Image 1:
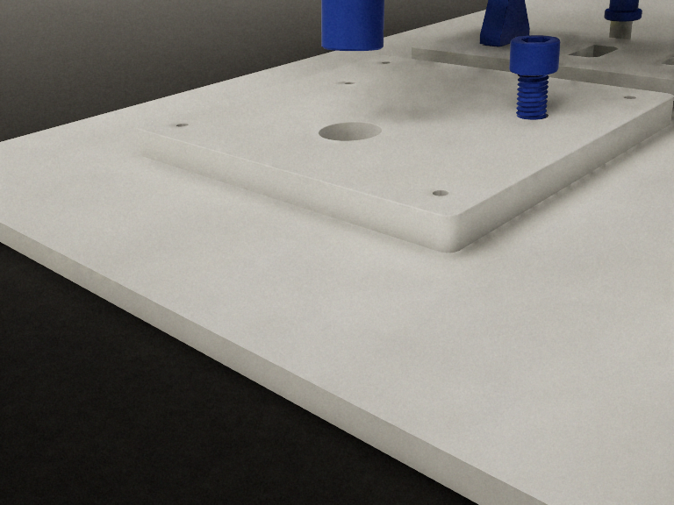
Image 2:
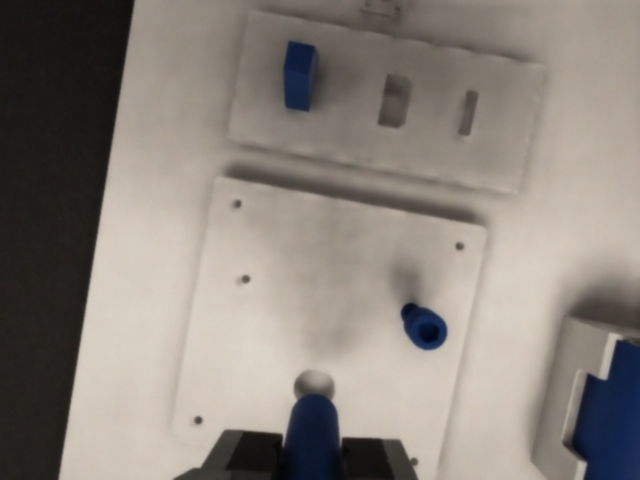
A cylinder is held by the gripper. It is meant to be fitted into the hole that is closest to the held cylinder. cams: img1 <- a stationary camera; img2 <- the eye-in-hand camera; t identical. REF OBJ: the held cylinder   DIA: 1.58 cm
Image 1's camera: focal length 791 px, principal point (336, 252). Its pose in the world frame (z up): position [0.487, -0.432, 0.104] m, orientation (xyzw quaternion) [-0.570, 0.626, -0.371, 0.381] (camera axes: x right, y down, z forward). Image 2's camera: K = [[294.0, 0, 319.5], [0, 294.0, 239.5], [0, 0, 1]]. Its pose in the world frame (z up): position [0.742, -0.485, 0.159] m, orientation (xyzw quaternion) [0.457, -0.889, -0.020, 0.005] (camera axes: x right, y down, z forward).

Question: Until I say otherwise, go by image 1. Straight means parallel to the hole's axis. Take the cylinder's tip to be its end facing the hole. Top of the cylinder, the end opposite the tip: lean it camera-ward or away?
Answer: Camera-ward
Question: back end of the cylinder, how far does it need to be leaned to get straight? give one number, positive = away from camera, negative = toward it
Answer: -6°
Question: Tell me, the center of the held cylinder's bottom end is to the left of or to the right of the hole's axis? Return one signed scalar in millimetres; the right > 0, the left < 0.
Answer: 2
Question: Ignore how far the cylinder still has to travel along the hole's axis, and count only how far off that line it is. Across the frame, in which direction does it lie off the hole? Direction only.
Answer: right
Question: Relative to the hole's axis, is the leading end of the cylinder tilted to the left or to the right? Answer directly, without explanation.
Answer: left
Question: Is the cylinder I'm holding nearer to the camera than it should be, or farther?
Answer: It's farther than it should be.
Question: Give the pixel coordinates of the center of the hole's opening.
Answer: (350, 130)
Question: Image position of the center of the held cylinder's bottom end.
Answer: (352, 48)
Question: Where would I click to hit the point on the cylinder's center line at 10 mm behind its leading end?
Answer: (352, 7)
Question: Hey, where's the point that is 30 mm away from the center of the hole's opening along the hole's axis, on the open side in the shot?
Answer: (344, 14)
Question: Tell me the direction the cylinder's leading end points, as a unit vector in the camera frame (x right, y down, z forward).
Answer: [-0.01, 0.94, 0.34]
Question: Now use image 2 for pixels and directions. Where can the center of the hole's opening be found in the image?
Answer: (314, 388)
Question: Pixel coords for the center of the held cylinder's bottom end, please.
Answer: (314, 417)
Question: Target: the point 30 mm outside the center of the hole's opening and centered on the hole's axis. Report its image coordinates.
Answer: (311, 442)
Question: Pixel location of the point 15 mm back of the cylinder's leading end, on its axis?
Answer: (312, 445)
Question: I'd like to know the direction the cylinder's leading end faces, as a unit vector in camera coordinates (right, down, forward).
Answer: [0.02, 0.08, 1.00]
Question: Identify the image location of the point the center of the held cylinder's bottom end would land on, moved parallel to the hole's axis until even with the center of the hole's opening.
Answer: (315, 383)
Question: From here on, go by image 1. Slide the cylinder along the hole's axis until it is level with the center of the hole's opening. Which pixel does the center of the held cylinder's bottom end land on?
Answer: (356, 128)
